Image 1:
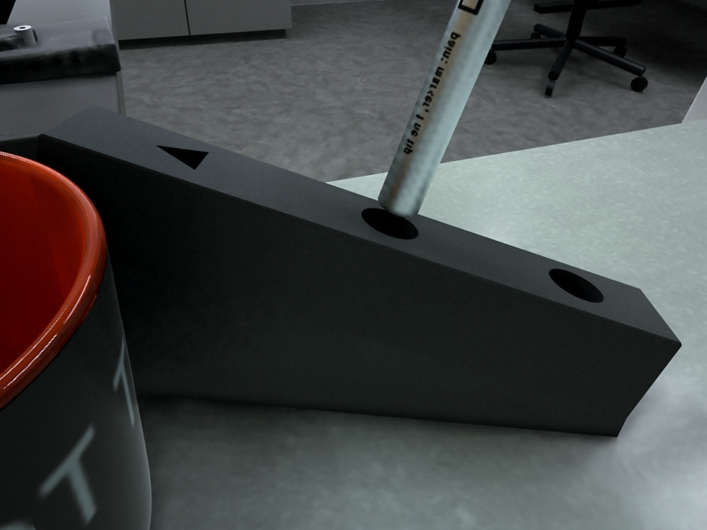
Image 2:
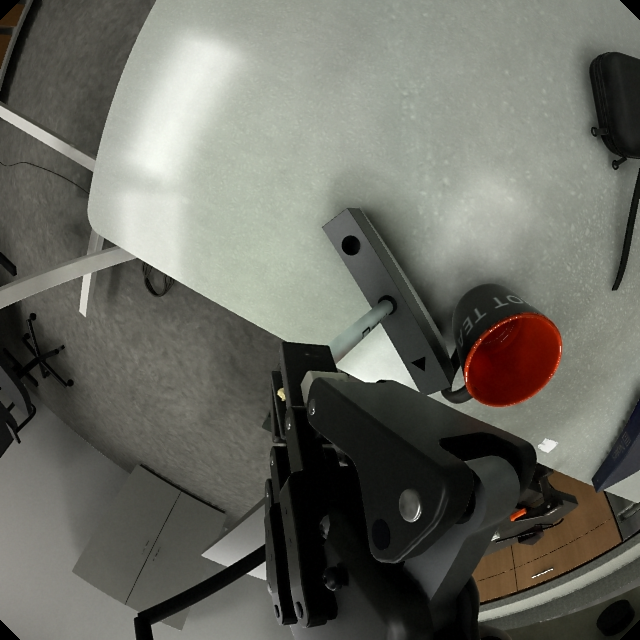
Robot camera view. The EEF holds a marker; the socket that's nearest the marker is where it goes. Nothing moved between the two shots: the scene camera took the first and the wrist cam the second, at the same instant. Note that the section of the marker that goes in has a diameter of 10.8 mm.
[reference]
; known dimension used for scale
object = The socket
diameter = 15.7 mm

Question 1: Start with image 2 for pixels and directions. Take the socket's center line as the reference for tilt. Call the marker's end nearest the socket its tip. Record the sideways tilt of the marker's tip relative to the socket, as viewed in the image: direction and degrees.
Right, 3°

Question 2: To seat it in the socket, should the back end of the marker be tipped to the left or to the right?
right

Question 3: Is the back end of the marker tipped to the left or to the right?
left
